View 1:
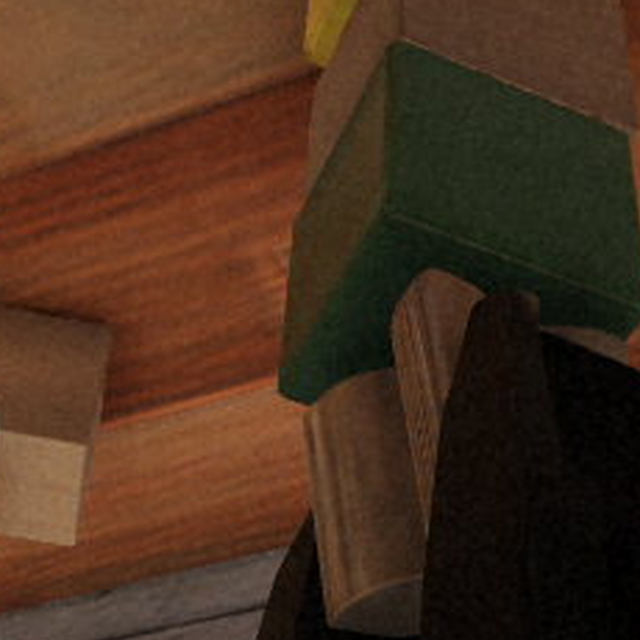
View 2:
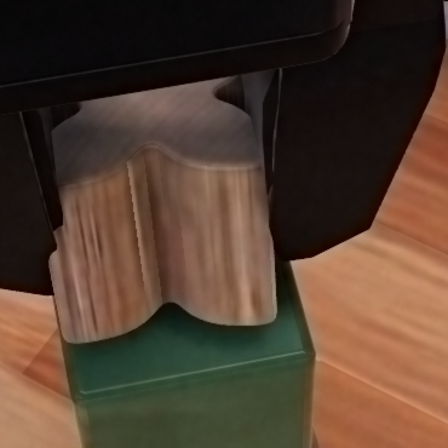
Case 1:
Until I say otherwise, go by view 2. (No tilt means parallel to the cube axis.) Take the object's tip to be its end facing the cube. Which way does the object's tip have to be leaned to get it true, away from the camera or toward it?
Away
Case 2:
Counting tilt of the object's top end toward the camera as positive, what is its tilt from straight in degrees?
-10°
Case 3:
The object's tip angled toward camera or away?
toward
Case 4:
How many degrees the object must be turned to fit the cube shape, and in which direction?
7° counterclockwise
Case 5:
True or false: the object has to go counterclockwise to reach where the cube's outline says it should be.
True.
